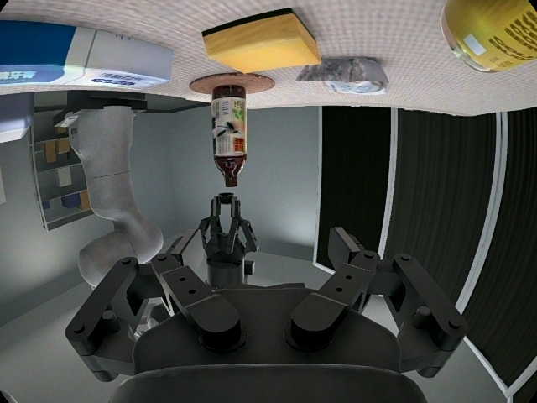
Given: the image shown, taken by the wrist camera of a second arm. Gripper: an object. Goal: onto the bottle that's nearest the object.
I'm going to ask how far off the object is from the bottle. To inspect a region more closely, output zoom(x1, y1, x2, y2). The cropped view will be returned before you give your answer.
zoom(160, 140, 260, 240)
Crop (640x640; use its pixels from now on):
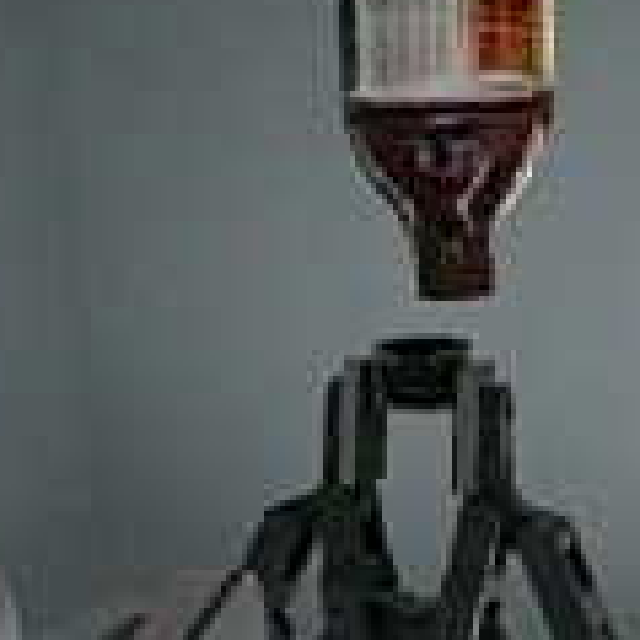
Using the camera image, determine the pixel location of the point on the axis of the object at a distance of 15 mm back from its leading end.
[423, 394]
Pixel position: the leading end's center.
[421, 345]
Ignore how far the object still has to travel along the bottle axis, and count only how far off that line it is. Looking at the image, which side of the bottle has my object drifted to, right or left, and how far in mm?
Left, 11.1 mm
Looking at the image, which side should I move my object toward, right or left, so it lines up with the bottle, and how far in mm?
Right, 11.1 mm
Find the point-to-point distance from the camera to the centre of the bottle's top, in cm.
43.4 cm
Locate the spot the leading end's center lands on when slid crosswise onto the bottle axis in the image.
[458, 340]
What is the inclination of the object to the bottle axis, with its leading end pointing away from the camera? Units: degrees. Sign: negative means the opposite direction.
1
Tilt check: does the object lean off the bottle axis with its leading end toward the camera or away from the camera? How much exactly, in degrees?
away, 1 degree
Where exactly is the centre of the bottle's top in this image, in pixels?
[455, 293]
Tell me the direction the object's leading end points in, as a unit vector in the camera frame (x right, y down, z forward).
[0.00, -0.97, -0.25]
